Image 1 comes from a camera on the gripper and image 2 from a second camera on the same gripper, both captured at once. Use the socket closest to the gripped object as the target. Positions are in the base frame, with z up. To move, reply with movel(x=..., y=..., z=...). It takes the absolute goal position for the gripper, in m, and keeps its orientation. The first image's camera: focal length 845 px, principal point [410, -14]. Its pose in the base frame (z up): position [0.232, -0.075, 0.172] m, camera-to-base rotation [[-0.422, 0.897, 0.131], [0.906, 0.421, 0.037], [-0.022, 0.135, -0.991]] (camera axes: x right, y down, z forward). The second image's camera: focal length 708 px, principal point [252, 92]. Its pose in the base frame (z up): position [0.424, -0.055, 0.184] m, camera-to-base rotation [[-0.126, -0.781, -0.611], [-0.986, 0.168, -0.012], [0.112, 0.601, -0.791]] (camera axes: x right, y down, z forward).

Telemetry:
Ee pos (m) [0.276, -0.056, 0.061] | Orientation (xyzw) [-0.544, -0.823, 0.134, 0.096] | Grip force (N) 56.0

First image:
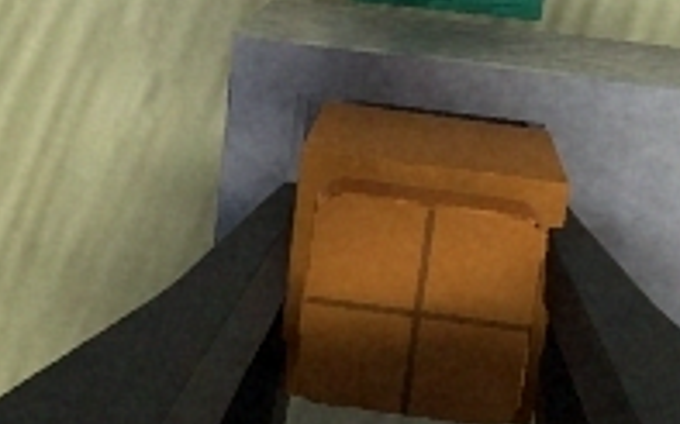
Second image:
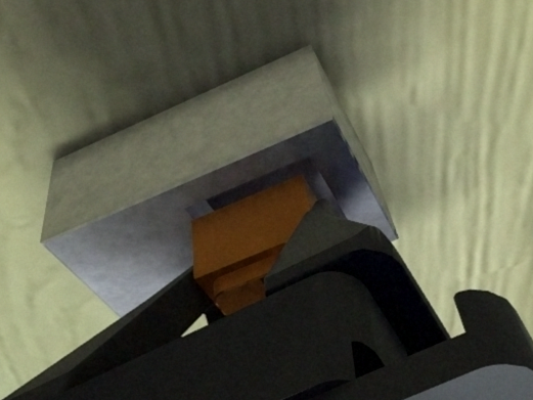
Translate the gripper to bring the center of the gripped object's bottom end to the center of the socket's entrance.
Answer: movel(x=0.278, y=-0.057, z=0.059)
